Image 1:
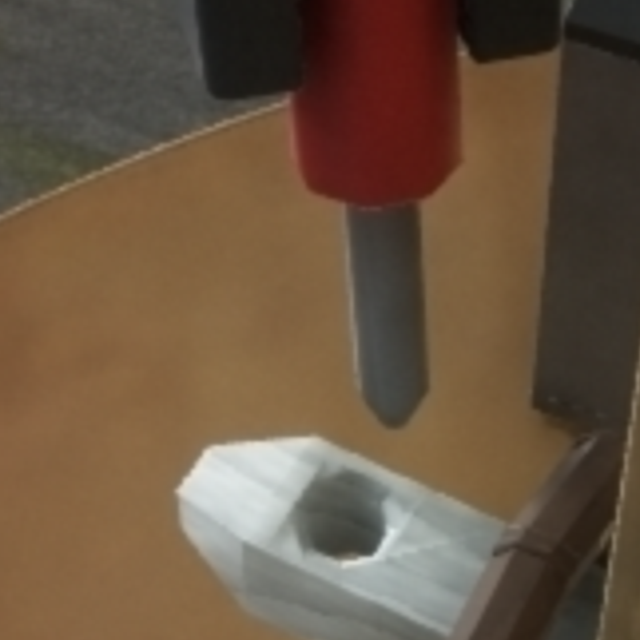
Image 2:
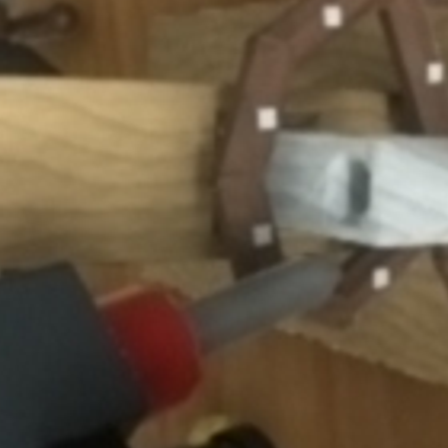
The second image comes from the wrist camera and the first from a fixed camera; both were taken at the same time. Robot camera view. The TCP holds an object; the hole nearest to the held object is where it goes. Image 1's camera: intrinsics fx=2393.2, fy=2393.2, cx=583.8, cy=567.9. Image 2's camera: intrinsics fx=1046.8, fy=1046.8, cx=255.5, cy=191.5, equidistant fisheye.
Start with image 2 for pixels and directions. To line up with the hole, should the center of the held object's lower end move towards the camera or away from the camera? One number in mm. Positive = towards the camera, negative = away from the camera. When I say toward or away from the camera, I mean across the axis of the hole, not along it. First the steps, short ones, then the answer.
Image 2: leading end at (335, 270), hole at (347, 187)
Image 1: leading end at (395, 421), hole at (347, 519)
Let g be the gap along the axis, d the offset away from image 2's camera, and s the offset downward in image 2
s ≈ 10.1 mm
In image 2 it looks 1.6 mm out along the axis: 0.81 g + 0.58 d - 0.03 s = 1.6
In image 1 it looks 4.6 mm across the axis (right is positive): 0.92 d + 0.39 s = 4.6
Solving: g = 1.8 mm, d = 0.7 mm
Final answer: 0.7
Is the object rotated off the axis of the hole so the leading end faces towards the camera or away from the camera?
away
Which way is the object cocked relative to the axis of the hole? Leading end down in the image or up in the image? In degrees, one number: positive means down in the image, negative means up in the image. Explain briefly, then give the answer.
Leading end at (335, 270)
30 mm back along its center line: (141, 352)
If it were straight, that would be at (111, 283)
The difference has a component of 67.3 px down in the image
At about 9.19 px/mm, that's 67.3 / 9.19 = 7.3 mm
Its rear end leans asin(7.3 / 30) = 14° that way, so its leading end points up in the image
Final answer: -14
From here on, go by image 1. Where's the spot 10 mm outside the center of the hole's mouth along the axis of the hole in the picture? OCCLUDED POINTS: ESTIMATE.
(345, 456)
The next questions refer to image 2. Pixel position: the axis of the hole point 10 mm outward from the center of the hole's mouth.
(279, 188)
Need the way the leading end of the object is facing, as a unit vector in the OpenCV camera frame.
[0.74, -0.25, 0.63]
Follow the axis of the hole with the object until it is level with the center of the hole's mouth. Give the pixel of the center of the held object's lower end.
(347, 269)
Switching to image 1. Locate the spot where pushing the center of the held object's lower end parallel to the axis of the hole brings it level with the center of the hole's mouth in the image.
(395, 433)
